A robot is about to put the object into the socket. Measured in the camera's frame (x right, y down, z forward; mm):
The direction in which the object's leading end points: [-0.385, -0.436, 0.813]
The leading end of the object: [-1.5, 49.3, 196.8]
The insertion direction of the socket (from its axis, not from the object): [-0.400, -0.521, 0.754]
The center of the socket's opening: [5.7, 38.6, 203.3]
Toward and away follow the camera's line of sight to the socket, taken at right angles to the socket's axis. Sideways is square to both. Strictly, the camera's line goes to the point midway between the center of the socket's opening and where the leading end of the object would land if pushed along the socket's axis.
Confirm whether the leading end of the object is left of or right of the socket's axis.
Left

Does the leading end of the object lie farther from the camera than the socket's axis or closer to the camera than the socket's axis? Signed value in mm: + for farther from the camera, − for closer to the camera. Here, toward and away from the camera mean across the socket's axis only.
0.7

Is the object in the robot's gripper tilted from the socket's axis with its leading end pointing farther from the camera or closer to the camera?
Farther
